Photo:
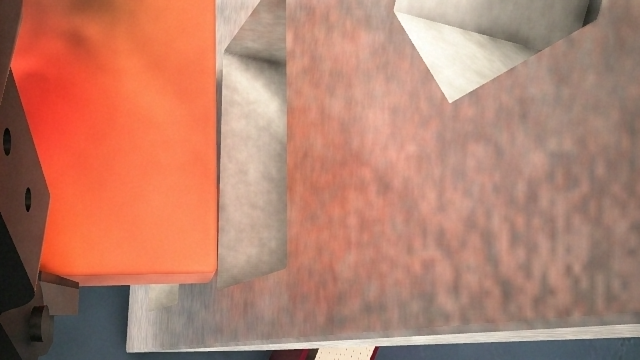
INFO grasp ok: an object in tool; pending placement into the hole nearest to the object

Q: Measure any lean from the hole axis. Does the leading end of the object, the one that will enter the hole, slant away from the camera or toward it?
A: toward
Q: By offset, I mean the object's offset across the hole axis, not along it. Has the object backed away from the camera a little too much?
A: Yes
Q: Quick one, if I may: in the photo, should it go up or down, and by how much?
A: Up, 2 mm
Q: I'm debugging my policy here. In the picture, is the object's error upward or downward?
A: Downward
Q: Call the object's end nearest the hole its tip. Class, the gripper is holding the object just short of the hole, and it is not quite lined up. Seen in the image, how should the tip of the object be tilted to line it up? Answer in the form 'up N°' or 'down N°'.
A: down 7°
